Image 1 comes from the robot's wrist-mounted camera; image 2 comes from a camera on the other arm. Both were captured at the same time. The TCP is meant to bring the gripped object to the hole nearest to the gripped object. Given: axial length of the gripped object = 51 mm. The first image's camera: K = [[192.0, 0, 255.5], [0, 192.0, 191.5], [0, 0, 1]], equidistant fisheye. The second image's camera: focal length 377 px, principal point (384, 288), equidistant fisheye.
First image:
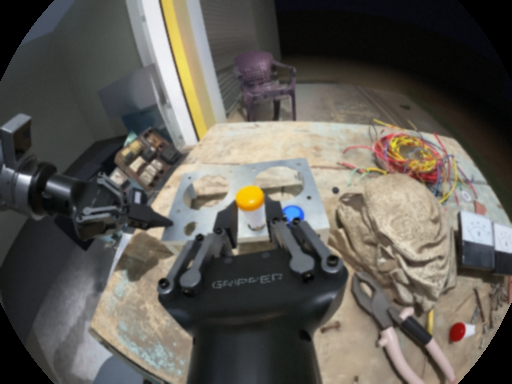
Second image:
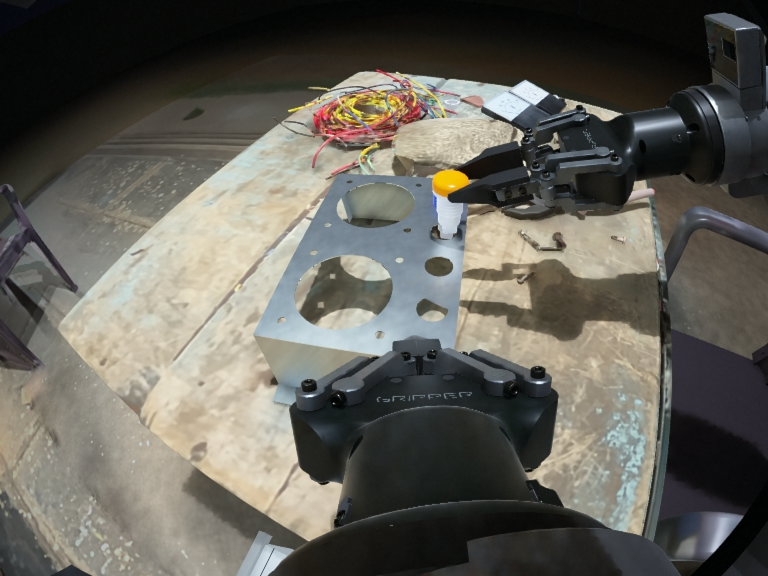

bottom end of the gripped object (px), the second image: (448, 229)
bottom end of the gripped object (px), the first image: (256, 224)
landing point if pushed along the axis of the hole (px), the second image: (448, 231)
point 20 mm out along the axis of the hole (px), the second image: (444, 211)
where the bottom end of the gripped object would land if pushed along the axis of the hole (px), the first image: (257, 225)
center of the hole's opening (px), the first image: (256, 223)
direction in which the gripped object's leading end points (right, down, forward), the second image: [0.08, 0.65, 0.75]
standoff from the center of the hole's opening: 3 mm

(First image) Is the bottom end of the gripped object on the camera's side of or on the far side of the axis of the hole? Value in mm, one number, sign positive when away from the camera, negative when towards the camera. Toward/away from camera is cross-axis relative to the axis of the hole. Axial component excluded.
-4

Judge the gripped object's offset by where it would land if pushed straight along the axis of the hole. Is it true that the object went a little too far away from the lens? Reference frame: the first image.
No
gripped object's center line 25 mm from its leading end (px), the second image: (449, 204)
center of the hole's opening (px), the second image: (444, 231)

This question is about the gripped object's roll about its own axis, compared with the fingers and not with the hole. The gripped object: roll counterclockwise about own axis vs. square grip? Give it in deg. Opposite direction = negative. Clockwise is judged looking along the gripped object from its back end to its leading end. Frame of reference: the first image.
7.8

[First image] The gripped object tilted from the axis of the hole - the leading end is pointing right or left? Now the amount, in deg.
1.1° right
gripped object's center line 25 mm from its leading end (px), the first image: (253, 210)

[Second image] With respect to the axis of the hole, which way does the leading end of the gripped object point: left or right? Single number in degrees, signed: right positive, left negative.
-0.2
